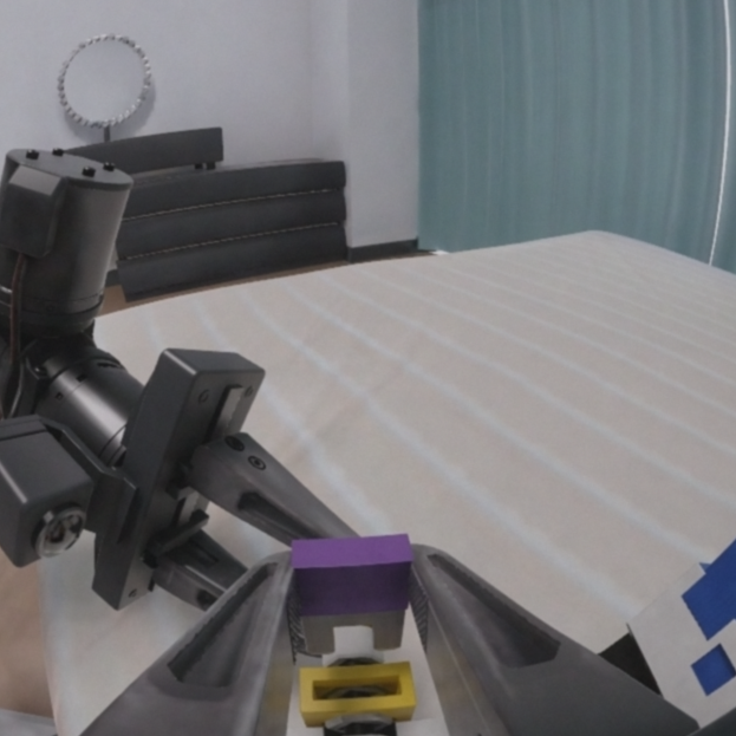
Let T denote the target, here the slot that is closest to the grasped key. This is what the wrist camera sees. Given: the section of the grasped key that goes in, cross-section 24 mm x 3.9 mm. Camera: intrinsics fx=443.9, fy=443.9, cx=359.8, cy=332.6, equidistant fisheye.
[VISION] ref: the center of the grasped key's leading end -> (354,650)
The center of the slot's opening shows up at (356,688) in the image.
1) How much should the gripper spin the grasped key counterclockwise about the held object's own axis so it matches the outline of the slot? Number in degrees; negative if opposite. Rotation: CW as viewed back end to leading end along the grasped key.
-0.6
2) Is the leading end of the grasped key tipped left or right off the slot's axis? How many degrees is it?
0.2 deg left
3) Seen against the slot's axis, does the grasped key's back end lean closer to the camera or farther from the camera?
Farther
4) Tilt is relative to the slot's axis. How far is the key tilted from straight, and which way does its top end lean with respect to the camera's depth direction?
4.6 degrees, top end away from the camera
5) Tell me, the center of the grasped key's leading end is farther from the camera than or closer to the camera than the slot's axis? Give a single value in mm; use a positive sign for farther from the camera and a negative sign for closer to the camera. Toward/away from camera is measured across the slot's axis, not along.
6.4
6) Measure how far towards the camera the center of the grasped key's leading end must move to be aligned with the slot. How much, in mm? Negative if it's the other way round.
6.4
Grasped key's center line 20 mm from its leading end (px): (353,611)
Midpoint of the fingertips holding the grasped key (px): (351,570)
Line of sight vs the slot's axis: 19.1 deg
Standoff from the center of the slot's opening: 14.9 mm
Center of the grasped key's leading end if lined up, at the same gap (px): (356,671)
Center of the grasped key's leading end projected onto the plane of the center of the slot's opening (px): (354,669)
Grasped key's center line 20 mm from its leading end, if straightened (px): (352,617)
